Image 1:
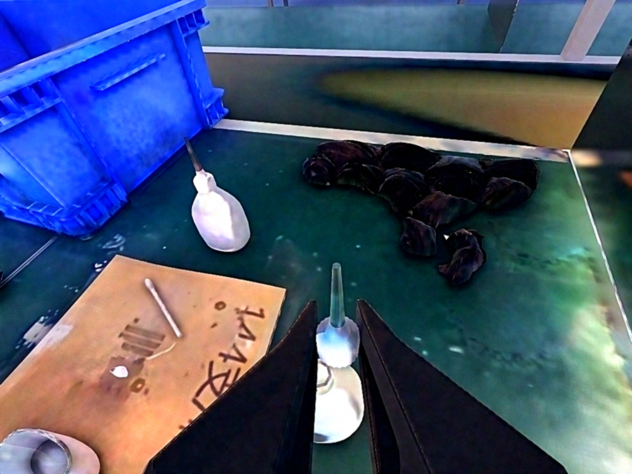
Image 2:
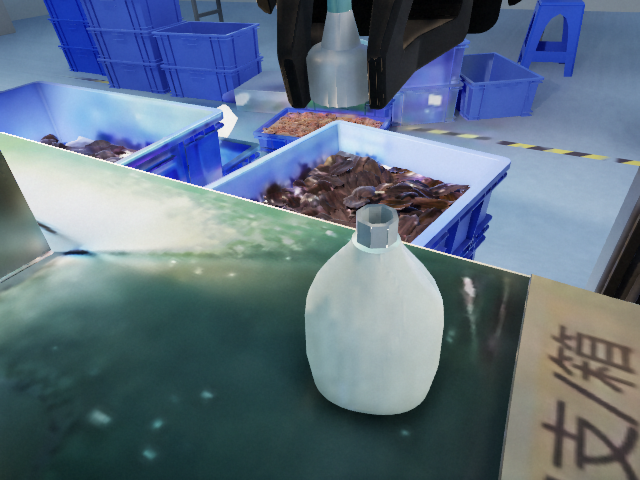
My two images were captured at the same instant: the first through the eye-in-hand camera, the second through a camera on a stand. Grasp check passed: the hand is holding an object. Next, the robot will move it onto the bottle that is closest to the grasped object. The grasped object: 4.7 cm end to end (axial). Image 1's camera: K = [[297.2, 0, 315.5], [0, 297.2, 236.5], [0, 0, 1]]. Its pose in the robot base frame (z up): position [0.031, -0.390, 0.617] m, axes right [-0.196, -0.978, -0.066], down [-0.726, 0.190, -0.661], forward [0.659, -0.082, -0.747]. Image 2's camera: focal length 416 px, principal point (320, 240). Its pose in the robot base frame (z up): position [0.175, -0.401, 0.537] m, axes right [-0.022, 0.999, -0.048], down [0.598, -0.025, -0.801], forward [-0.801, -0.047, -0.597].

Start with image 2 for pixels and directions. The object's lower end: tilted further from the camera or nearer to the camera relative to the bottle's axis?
further
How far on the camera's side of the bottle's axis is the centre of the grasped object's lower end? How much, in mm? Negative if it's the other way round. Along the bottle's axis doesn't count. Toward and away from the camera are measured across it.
-2
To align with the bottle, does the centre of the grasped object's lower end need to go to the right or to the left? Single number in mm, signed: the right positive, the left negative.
9
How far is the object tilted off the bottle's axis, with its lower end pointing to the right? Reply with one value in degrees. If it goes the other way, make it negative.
1
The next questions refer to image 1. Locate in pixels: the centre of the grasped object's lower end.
(337, 347)
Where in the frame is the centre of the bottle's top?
(318, 373)
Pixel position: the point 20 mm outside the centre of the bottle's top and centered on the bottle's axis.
(315, 358)
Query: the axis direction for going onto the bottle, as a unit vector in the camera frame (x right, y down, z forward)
[0.07, 0.66, 0.75]
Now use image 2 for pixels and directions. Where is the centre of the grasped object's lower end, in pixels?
(343, 94)
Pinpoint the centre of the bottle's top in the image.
(377, 214)
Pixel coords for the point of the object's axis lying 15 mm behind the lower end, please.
(340, 27)
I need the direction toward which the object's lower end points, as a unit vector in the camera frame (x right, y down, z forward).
[0.08, 0.74, 0.67]
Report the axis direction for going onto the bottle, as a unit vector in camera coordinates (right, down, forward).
[0.05, 0.80, 0.60]
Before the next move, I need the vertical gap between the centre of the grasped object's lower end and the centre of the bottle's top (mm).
34 mm
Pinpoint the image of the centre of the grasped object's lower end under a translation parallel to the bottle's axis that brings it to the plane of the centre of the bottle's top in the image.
(344, 211)
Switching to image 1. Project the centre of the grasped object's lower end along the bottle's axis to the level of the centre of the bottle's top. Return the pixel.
(338, 374)
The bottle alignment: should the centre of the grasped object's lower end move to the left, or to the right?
left
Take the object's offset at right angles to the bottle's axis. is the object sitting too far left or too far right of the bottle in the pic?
too far right
